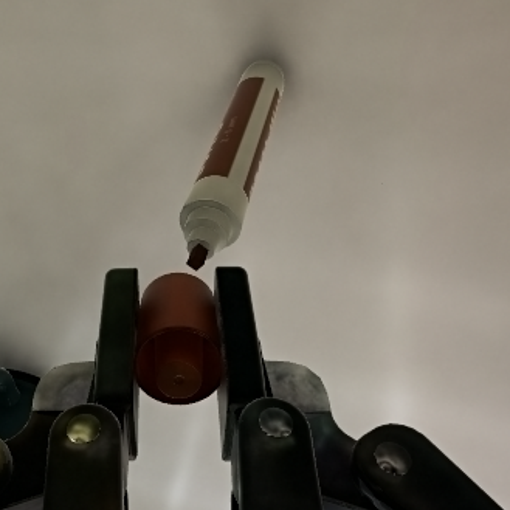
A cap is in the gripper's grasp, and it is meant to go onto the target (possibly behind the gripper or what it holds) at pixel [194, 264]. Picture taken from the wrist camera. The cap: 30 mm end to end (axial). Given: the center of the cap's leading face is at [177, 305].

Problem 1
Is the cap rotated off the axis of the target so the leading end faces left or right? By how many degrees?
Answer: left, 10 degrees

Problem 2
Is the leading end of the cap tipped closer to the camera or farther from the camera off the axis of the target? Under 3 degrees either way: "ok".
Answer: farther

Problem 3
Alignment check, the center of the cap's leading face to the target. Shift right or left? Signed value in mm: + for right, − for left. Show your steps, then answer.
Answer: Leading end at [177, 305], target at [194, 264]
Gap along the axis ≈ 15.1 mm
Pushed straight on, it lands at [193, 264]
Its miss has a component of 1.6 px left
Scale that way ≈ 3.83 px/mm
Offset = 1.6 / 3.83 = 0.4 mm
Final answer: +0.4

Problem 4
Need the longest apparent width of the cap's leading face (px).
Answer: 75 px

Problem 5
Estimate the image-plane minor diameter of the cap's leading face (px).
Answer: 65 px

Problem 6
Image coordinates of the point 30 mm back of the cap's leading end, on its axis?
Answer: [179, 379]

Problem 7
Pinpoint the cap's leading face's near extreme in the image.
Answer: [187, 272]

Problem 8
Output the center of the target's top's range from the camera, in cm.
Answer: 16.0 cm

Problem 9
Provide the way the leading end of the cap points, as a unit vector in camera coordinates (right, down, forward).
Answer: [0.03, -0.40, 0.92]

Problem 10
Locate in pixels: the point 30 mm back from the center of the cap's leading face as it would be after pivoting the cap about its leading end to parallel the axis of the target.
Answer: [139, 406]
